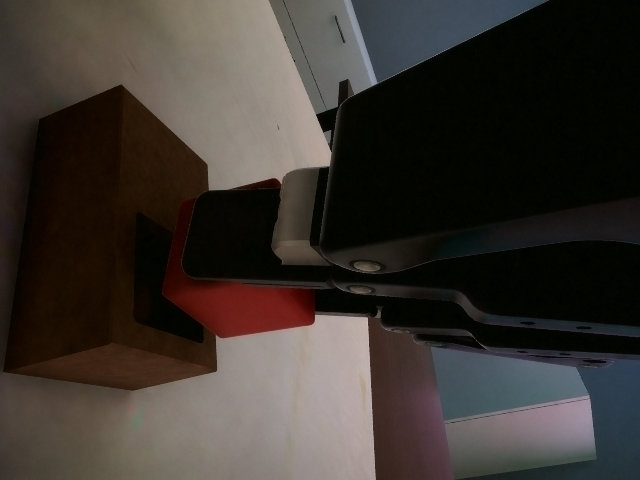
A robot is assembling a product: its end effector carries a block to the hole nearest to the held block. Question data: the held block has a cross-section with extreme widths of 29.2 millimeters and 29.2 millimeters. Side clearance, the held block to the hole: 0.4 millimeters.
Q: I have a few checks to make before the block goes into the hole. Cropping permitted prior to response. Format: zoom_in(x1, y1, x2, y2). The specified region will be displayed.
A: zoom_in(100, 180, 340, 420)
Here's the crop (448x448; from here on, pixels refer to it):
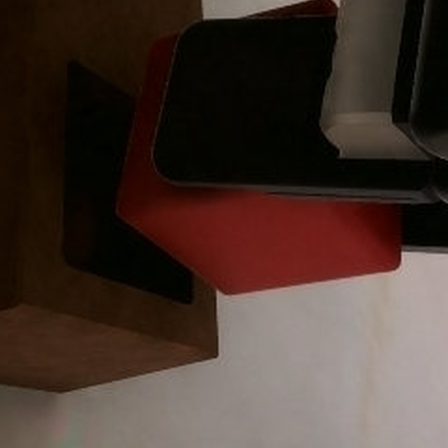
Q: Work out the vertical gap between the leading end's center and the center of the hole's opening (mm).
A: 6.9 mm
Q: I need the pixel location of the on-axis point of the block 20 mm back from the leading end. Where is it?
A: (308, 146)
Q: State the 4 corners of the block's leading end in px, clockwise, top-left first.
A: (146, 36), (244, 138), (223, 300), (107, 214)
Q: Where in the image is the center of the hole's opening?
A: (133, 187)
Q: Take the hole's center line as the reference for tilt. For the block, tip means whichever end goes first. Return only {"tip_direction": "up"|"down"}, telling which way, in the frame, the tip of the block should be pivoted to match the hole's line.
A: {"tip_direction": "down"}
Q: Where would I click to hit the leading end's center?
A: (186, 171)
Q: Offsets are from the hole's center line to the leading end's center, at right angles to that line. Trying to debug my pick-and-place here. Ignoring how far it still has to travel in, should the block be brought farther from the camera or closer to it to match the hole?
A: Closer
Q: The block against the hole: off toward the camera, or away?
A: away
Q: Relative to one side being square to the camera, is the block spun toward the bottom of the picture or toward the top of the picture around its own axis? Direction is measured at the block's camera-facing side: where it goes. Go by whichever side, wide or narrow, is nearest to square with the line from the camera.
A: up
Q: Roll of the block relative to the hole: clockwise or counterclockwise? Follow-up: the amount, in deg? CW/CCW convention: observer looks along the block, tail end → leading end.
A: clockwise, 10.9 deg
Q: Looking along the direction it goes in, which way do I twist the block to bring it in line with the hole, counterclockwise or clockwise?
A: Twist it 10.9° counterclockwise.
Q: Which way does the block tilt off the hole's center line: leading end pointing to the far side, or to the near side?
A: far side
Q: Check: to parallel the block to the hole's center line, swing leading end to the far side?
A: no
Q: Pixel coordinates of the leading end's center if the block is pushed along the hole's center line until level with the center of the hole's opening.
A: (146, 182)
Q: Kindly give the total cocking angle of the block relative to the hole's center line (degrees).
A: 4.8 deg
